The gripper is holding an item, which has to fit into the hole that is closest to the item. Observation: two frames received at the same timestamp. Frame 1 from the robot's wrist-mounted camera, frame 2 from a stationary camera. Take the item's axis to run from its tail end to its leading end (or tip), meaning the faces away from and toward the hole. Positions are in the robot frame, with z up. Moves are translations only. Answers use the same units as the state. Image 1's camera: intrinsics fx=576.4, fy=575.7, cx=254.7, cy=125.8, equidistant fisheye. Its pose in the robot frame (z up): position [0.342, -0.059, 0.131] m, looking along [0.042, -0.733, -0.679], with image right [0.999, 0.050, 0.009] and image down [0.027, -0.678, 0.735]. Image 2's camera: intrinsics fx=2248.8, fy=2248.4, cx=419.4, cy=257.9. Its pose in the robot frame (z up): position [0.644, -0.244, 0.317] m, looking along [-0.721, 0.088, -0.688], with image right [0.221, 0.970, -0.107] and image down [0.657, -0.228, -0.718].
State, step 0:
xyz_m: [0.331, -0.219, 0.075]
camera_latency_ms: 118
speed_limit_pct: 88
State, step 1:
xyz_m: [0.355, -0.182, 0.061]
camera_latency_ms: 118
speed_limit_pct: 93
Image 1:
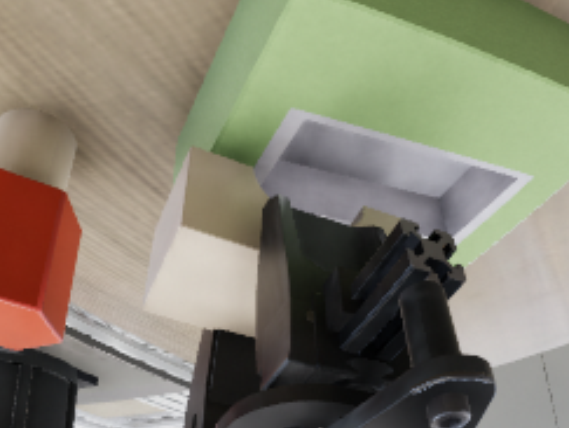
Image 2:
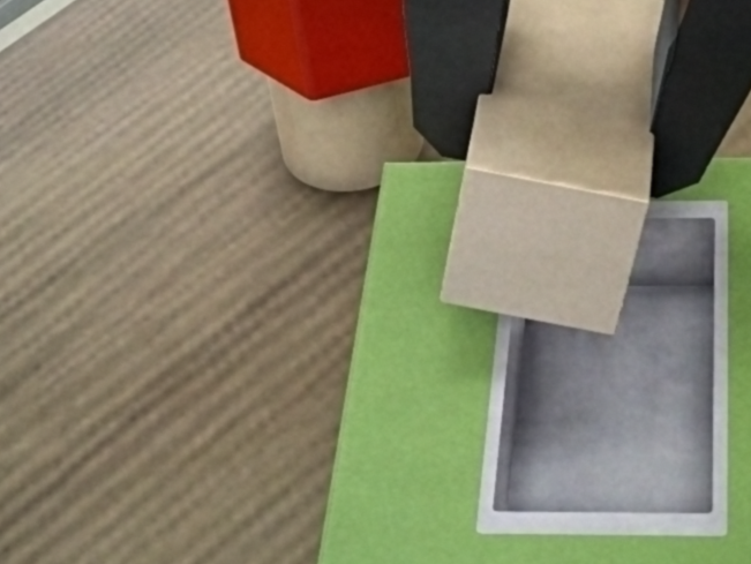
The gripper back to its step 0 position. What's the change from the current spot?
[-0.024, -0.037, 0.014]

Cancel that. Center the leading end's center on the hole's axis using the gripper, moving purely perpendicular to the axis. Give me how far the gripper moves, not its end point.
[0.029, 0.003, 0.000]

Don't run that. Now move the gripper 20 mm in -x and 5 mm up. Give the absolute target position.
[0.335, -0.182, 0.066]
